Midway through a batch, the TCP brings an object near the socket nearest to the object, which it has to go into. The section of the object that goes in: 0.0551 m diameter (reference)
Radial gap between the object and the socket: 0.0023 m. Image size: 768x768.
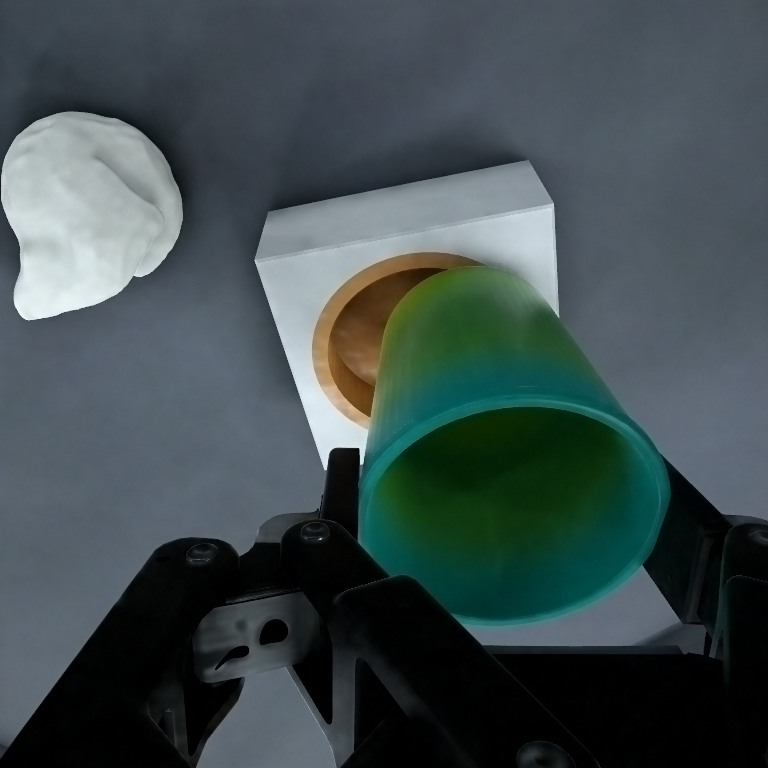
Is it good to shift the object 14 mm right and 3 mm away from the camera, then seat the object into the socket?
Not yet. That move goes the wrong way. Swing the object's tail end 3° away from the camera, pivoting on its leading end. Move the object 14 mm left and 3 mm away from the camera. Then slide it straight in.
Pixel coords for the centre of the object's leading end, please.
[468, 343]
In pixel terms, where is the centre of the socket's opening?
[424, 355]
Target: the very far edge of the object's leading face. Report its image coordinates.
[478, 410]
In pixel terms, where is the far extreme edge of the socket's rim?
[438, 427]
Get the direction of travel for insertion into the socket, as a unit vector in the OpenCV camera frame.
[-0.02, -0.59, 0.81]
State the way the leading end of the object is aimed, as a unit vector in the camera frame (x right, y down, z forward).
[-0.01, -0.55, 0.83]
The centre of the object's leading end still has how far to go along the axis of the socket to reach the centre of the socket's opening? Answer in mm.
3 mm
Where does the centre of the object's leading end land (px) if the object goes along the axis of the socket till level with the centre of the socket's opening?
[467, 338]
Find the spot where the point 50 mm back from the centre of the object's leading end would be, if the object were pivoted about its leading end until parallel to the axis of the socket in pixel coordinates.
[493, 454]
